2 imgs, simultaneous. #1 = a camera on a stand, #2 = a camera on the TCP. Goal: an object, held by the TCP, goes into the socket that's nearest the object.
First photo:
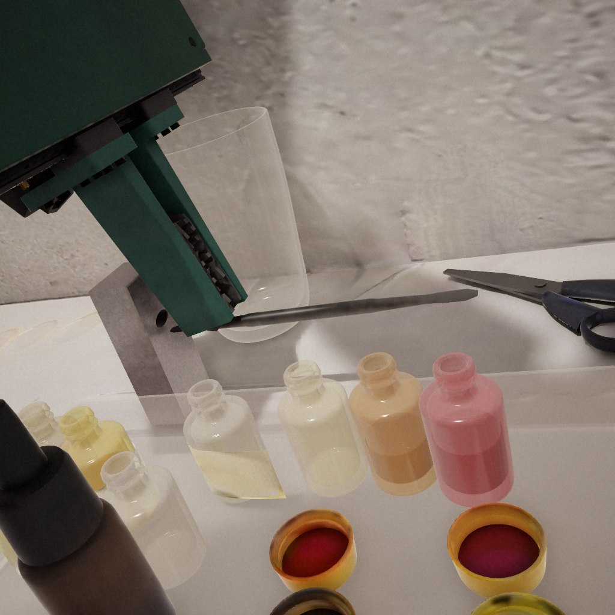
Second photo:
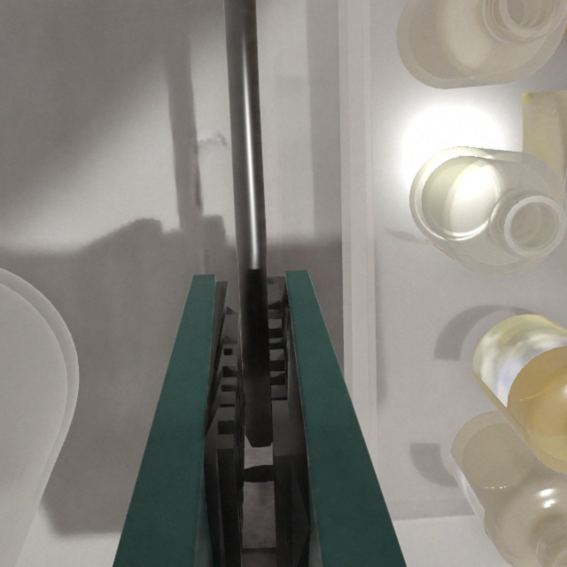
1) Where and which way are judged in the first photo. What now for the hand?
Shift the object 5.4 mm up in the image and 3.3 mm towards the camera. Then push it straight in.
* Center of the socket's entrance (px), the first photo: x=161, y=318
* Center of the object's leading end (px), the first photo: x=171, y=329
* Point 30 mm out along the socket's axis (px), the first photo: x=220, y=311
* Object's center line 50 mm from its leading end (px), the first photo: x=271, y=317
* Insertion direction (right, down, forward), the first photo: [-0.92, 0.10, 0.38]
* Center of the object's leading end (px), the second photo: x=261, y=446
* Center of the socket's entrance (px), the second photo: x=263, y=473
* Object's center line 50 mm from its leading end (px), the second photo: x=249, y=194
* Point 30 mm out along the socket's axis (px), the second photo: x=256, y=322
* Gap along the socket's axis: 2.4 mm
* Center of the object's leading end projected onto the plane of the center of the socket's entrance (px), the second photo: x=261, y=456
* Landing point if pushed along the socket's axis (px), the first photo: x=167, y=329

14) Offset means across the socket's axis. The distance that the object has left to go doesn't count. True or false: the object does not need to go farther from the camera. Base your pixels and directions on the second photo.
True

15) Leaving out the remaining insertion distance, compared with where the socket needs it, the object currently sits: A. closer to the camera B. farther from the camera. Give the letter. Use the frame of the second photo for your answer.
B
